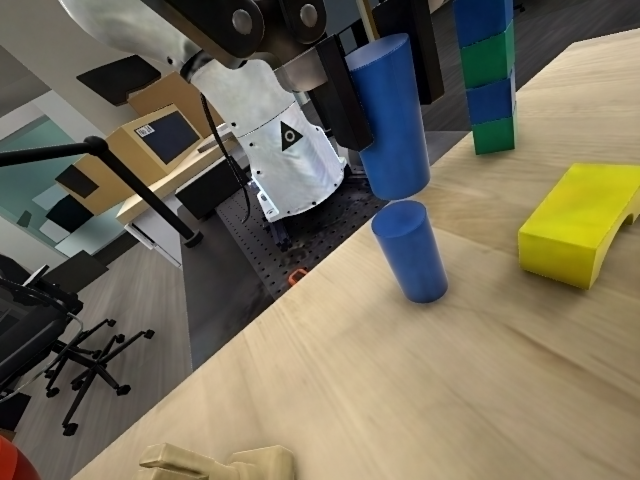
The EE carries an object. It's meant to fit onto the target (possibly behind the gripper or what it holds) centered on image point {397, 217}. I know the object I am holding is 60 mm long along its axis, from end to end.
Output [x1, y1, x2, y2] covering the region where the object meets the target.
[230, 10, 480, 260]
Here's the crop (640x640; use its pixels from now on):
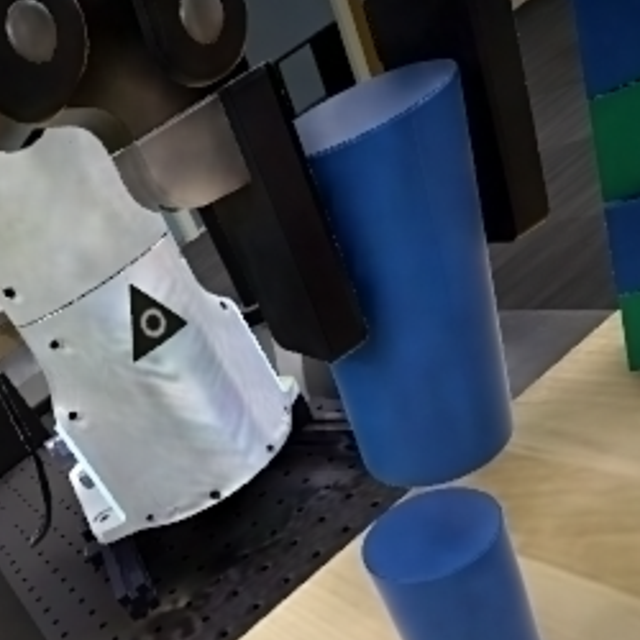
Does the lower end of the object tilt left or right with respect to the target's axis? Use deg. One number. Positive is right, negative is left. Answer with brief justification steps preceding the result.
Lower end at [435, 439]
50 mm back along its center line: [369, 179]
If it were straight, that would be at [345, 183]
The difference has a component of 22.7 px right
At about 6.94 px/mm, that's 22.7 / 6.94 = 3.3 mm
Its rear end leans asin(3.3 / 50) = 4° that way, so its lower end points left
=> -4
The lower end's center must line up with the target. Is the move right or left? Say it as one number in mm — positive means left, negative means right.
7.6
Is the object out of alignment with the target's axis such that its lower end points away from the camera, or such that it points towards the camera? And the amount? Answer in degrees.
away, 5 degrees
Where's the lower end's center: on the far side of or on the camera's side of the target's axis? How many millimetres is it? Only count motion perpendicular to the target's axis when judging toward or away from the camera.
far side, 8.4 mm
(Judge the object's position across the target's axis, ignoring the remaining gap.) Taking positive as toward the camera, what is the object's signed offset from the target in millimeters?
-8.4 mm
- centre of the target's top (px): [428, 531]
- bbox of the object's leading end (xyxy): [364, 394, 514, 489]
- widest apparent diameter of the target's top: 149 px
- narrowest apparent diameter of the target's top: 86 px
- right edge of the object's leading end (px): [511, 413]
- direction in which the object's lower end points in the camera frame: [0.40, 0.65, 0.64]
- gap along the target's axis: 14.7 mm
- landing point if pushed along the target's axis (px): [455, 495]
